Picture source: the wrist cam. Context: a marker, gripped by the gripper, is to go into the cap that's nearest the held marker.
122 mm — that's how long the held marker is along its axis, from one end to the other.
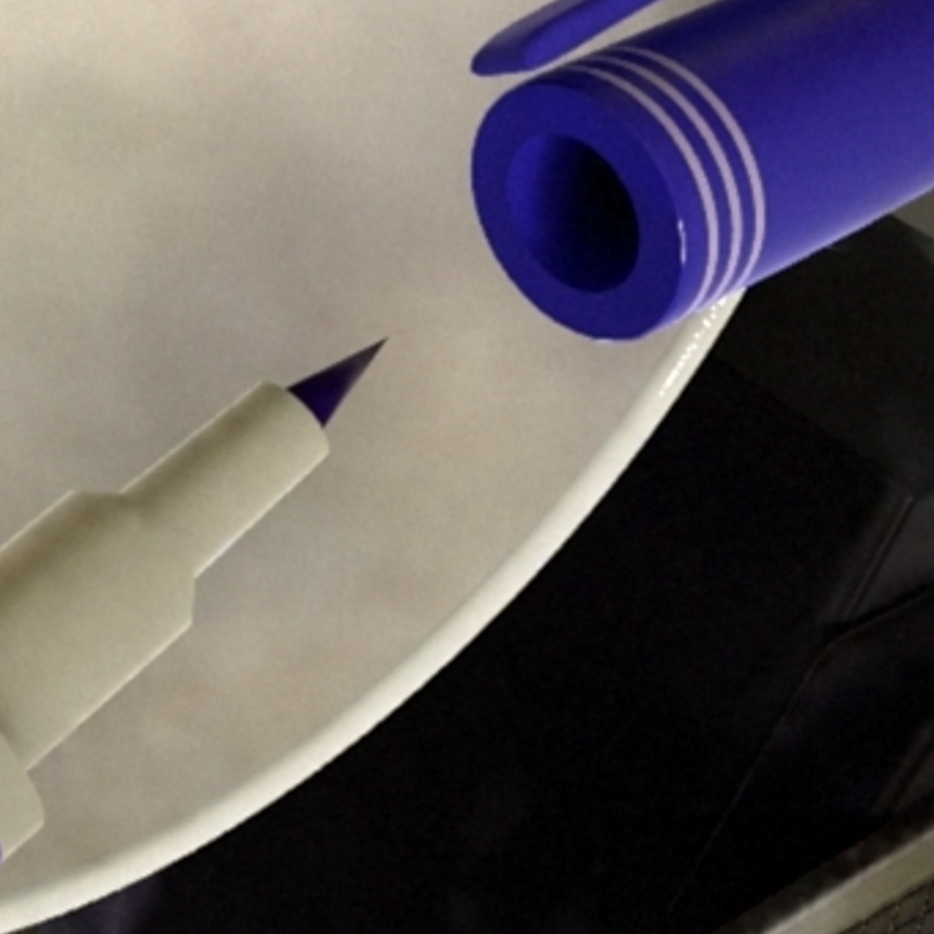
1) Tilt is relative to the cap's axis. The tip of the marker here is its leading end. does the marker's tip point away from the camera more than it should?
no
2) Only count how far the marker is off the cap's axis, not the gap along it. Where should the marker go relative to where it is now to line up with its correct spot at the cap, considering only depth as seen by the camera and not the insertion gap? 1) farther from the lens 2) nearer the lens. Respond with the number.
1
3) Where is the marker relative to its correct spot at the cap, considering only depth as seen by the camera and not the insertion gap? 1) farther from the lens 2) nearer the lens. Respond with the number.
2
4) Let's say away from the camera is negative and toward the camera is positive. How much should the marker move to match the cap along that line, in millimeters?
-8.8 mm
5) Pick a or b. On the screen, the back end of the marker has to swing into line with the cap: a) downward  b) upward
b
